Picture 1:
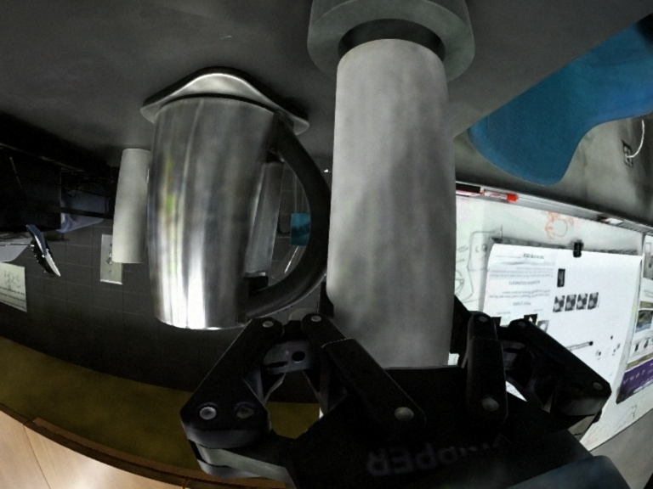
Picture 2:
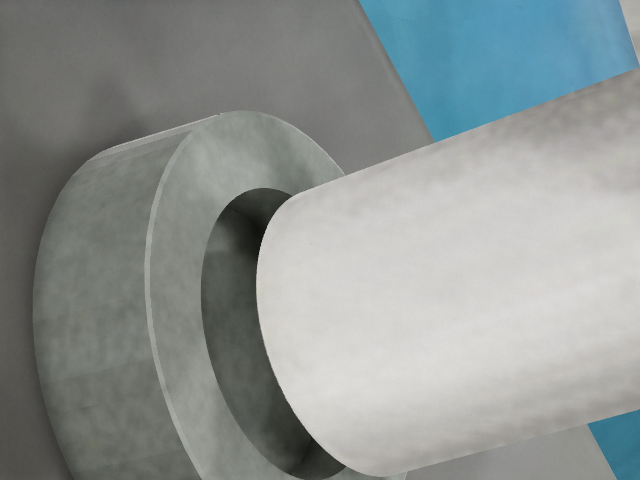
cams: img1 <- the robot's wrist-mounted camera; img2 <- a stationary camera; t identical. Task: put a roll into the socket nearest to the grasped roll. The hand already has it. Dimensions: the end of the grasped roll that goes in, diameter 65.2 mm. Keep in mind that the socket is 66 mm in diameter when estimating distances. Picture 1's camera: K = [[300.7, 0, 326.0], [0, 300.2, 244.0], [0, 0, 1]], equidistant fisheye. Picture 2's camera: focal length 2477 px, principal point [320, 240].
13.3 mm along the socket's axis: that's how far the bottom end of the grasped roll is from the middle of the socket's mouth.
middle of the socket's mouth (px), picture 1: [391, 53]
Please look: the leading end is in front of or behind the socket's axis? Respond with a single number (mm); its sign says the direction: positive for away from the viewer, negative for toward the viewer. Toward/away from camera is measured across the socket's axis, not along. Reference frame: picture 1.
3.5
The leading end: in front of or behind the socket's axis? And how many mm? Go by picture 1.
3.5 mm behind
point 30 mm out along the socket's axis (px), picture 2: [405, 305]
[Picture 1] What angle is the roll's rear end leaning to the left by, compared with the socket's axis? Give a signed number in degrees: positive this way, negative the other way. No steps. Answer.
-1.6
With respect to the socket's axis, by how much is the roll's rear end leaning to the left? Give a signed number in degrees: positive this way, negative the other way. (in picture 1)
-1.6
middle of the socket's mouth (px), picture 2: [292, 333]
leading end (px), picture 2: [349, 333]
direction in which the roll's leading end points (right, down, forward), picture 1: [0.05, -1.00, 0.08]
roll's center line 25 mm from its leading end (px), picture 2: [441, 302]
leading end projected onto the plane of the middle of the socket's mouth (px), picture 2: [300, 344]
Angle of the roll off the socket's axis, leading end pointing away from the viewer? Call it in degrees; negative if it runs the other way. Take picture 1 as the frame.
4.2
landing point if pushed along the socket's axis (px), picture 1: [390, 56]
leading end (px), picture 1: [390, 73]
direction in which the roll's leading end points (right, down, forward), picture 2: [-0.78, 0.28, 0.56]
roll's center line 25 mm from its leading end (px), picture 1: [392, 107]
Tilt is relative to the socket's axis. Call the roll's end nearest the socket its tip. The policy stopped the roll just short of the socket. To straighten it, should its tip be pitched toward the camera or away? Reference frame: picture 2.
Its tip should be pitched toward the camera.
